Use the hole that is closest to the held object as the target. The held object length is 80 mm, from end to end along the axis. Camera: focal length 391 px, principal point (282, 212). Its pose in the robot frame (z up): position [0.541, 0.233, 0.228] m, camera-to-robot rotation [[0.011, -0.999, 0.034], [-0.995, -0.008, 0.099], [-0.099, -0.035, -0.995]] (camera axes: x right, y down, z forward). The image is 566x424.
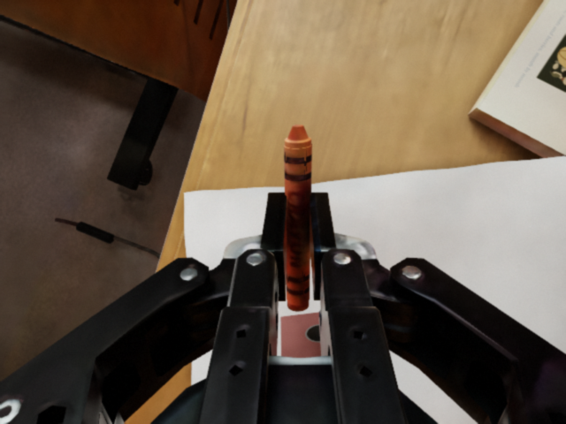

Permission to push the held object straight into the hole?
No. Tilt the held object's rear end 7° left, pivoting on its leading end. Move the held object 0.82 cm right and 0.17 cm farther from the camera. Then slide it straight in.
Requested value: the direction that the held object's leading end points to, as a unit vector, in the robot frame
[-0.88, 0.02, -0.48]
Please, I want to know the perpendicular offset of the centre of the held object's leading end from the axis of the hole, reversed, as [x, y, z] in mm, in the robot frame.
[2.1, -7.9, -2.0]
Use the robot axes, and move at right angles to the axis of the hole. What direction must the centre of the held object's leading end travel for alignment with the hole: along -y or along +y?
-y
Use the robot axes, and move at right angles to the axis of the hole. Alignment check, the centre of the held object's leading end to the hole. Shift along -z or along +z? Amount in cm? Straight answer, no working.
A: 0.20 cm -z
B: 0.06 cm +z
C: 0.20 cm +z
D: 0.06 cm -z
A
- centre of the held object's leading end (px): (298, 306)
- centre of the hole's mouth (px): (320, 333)
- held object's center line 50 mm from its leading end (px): (297, 204)
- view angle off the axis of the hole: 46°
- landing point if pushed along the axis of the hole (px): (303, 338)
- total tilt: 7°
